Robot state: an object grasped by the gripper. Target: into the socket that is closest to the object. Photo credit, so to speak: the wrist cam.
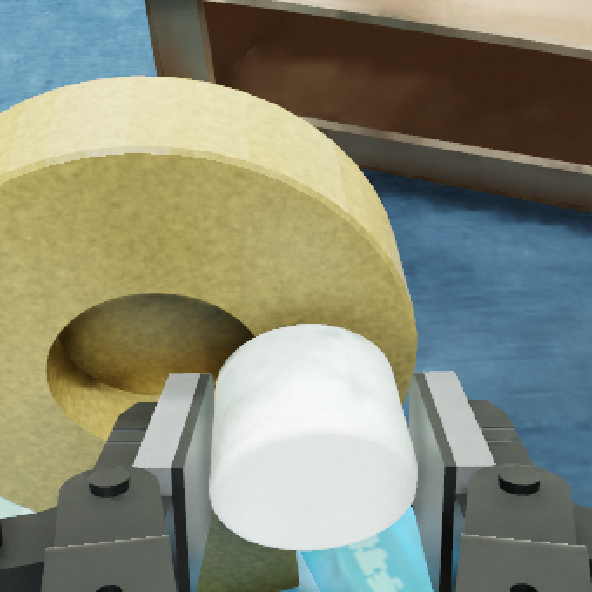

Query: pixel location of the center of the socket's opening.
(158, 377)
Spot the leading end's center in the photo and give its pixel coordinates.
(304, 385)
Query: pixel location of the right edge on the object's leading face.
(392, 382)
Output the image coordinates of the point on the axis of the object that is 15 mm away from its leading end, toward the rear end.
(311, 453)
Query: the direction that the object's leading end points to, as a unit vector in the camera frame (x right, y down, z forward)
[-0.07, -0.72, 0.69]
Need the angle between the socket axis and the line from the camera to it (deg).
44.6
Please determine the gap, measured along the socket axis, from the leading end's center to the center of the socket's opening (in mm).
3.2
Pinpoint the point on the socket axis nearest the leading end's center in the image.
(157, 390)
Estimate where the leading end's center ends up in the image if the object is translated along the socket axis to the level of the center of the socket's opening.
(302, 373)
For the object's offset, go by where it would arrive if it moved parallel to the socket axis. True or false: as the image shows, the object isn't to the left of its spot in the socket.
True
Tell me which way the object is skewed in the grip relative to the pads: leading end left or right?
left
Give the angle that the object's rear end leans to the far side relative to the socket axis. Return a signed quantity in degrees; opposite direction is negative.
2.3
